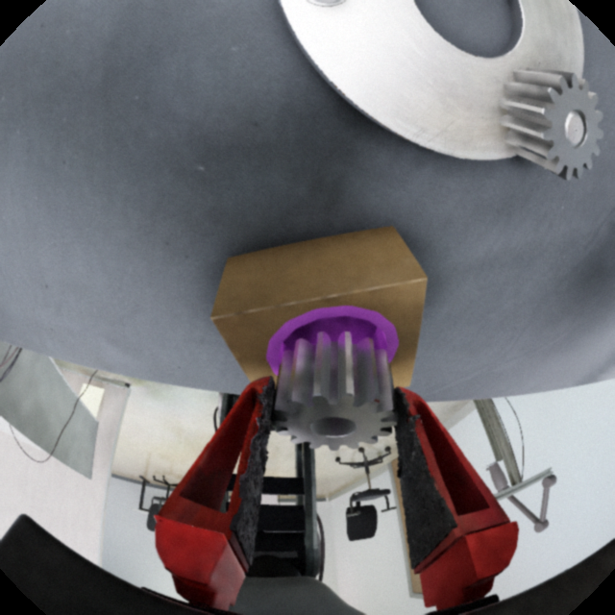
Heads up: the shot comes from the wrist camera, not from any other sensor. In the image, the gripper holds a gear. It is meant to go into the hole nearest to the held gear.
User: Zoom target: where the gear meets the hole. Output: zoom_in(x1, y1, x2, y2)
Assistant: zoom_in(200, 260, 430, 490)
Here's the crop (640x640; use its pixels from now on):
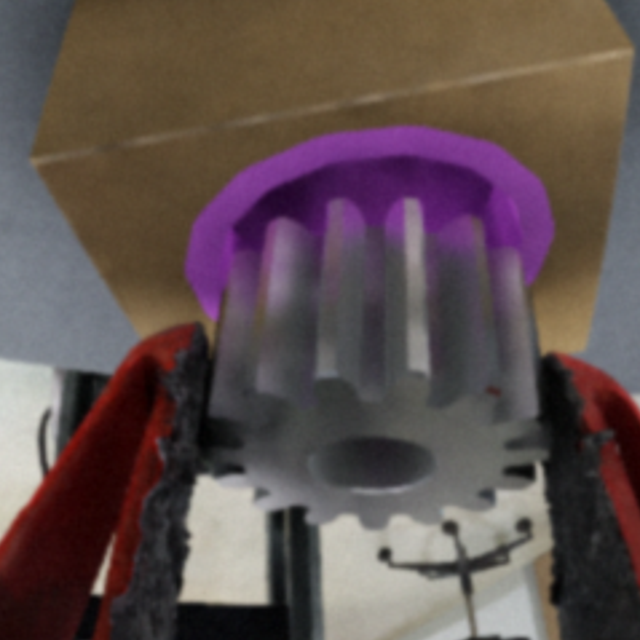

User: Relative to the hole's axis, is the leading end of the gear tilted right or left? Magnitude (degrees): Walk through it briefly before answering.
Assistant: Leading end at (376, 304)
20 mm back along its center line: (374, 431)
If it were straight, that would be at (395, 434)
The difference has a component of 20.6 px left
At about 8.19 px/mm, that's 20.6 / 8.19 = 2.5 mm
Its back end leans asin(2.5 / 20) = 7° that way, so its leading end points right
Answer: Right, 7°

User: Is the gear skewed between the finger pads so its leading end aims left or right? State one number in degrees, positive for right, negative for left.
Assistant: 0

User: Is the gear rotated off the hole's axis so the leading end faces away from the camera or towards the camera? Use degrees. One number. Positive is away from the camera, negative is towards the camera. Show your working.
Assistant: Leading end at (376, 304)
20 mm back along its center line: (374, 431)
If it were straight, that would be at (395, 434)
The difference has a component of 4.9 px towards the camera
At about 3.32 px/mm, that's 4.9 / 3.32 = 1.5 mm
Its back end leans asin(1.5 / 20) = 4° that way, so its leading end points away from the camera
Answer: 4

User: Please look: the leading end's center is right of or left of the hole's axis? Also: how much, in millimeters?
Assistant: Left, 0.3 mm

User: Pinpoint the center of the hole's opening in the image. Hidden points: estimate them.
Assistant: (373, 265)

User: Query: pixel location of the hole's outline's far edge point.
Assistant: (384, 343)

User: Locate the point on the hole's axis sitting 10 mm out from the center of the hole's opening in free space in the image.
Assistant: (381, 322)

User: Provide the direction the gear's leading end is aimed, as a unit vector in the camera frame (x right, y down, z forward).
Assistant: [0.08, -0.63, 0.77]

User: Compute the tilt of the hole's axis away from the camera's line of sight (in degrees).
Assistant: 53°

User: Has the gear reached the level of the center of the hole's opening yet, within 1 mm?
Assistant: No

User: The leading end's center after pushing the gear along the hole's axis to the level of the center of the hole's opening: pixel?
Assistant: (370, 263)
